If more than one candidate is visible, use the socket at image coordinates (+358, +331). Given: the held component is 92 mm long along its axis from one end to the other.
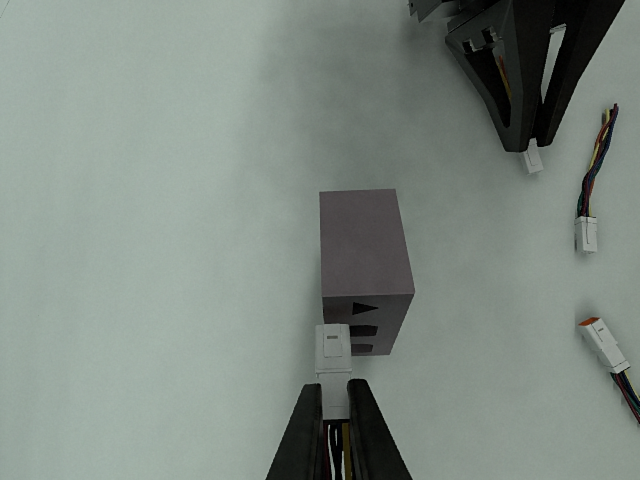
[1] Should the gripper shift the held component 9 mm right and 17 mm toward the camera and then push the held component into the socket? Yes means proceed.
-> No. That move goes the wrong way. Shift the held component 9 mm right and 17 mm away from the camera. Then guide it straight in.
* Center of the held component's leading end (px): [331, 328]
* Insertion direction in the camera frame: [-0.02, -0.82, 0.57]
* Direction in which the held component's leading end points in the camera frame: [-0.03, -0.83, 0.56]
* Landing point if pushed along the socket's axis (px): [331, 313]
